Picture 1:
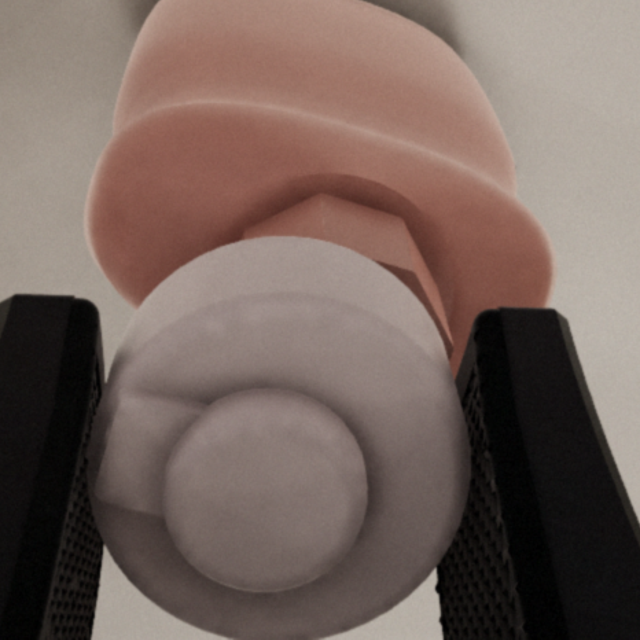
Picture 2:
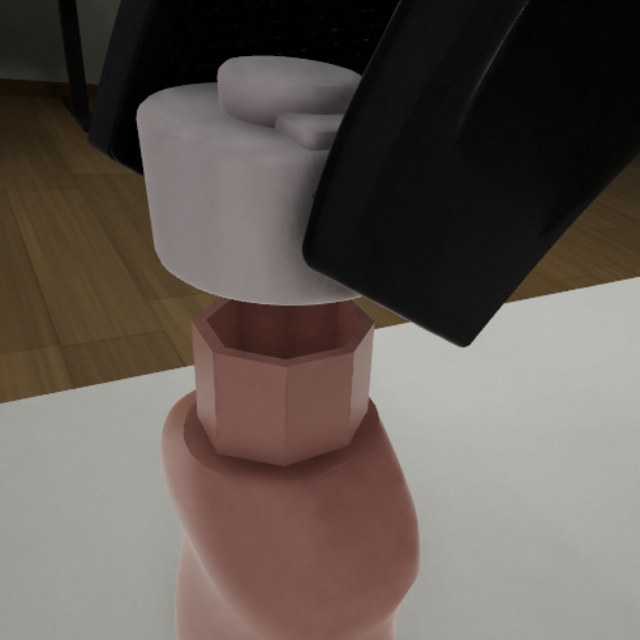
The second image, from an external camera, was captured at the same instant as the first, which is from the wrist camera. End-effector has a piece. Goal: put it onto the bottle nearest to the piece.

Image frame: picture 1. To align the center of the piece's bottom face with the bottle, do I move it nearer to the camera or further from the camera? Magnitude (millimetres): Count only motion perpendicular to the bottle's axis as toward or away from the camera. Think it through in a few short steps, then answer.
Picture 1: leading end at (282,391), bottle at (335,357)
Picture 2: leading end at (295,250), bottle at (286,320)
Let g be the gap along the axis, d the offset away from picture 1's camera, and s the offset to the right in picture 1
s ≈ -4.3 mm
In picture 1 it looks 2.2 mm out along the axis: 0.43 g + 0.9 d + 0.04 s = 2.2
In picture 2 it looks 7.4 mm out along the axis: 0.88 g + 0.32 d + 0.36 s = 7.4
Solving: g = 11.1 mm, d = -2.7 mm
Final answer: 2.7 mm further
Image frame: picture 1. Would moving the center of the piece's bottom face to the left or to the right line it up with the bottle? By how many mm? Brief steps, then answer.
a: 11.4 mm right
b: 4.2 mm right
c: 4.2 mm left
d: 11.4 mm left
Leading end at (282,391), bottle at (335,357)
Gap along the axis ≈ 11.1 mm
Pushed straight on, it lands at (283,331)
Its miss has a component of 51.0 px to the left
Scale that way ≈ 12.01 px/mm
Offset = 51.0 / 12.01 = 4.2 mm
Final answer: b
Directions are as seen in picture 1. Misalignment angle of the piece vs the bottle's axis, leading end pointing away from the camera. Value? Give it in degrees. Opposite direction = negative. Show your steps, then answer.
If it were straight, the piece would be seen about 27° from end-on
It's seen about 24° from end-on
Its tail end leans 27 - 24 = 3° nearer to the camera, so its leading end points further from the camera
Final answer: 3
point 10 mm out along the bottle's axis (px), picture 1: (339,413)
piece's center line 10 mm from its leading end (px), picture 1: (281,451)
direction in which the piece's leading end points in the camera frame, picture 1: [-0.08, -0.27, 0.96]
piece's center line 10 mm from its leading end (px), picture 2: (293,157)
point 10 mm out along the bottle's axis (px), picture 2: (287,242)
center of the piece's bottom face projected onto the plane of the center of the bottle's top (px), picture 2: (293,341)
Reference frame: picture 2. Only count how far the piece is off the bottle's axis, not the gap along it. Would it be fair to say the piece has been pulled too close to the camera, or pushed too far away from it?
pulled
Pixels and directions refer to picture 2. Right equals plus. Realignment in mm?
-0.9 mm
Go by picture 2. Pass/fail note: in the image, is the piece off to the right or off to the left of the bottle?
Off to the right
